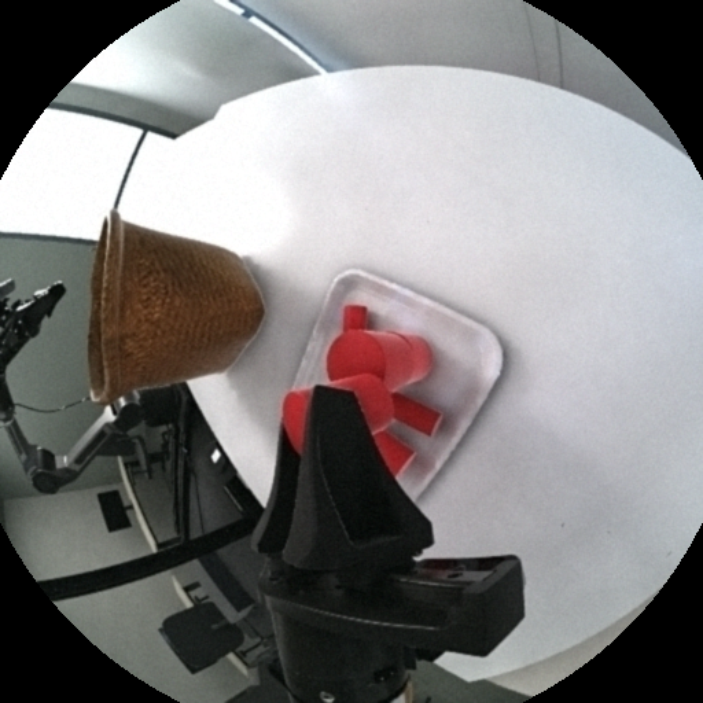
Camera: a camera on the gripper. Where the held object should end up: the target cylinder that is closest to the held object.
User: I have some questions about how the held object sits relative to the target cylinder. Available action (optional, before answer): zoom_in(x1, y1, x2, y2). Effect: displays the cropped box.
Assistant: zoom_in(260, 260, 530, 530)
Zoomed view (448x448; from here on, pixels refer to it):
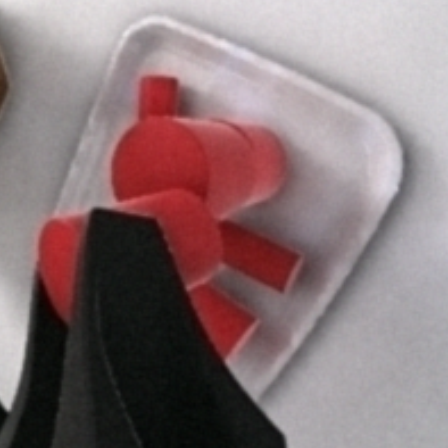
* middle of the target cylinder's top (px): (155, 175)
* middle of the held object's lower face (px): (184, 237)
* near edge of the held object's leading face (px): (221, 232)
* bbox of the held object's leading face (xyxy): [151, 189, 222, 283]
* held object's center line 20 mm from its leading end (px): (142, 252)
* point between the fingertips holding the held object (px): (96, 251)
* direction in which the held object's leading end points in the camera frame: [0.74, -0.12, 0.67]
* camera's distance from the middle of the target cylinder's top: 16.9 cm
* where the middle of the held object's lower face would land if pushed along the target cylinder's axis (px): (191, 234)
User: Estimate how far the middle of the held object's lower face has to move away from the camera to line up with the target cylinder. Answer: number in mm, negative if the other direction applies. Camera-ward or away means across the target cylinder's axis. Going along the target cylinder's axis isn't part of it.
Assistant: 10
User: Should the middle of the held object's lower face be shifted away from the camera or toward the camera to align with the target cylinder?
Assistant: away
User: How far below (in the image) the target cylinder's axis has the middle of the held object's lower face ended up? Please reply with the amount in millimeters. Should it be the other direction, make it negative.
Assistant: 24
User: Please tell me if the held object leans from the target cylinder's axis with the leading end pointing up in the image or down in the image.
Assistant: up
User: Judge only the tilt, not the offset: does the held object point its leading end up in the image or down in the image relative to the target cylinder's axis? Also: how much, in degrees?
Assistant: up, 3°
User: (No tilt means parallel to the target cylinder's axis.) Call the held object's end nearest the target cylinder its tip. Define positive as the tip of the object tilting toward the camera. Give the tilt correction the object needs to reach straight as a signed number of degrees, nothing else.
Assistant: -15
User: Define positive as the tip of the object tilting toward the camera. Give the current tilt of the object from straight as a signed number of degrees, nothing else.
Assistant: 15
